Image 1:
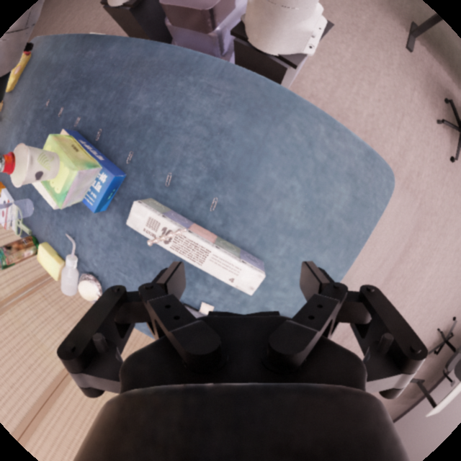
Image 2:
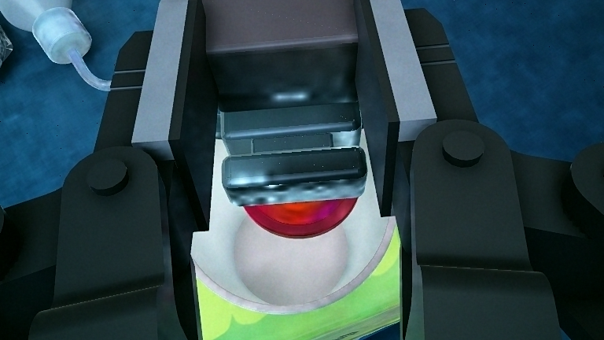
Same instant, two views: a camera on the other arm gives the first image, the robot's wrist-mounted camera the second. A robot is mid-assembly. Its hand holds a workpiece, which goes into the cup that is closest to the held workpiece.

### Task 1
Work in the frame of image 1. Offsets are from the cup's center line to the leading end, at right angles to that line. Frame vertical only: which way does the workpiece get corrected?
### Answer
Toward the bottom

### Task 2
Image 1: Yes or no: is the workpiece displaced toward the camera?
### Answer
No
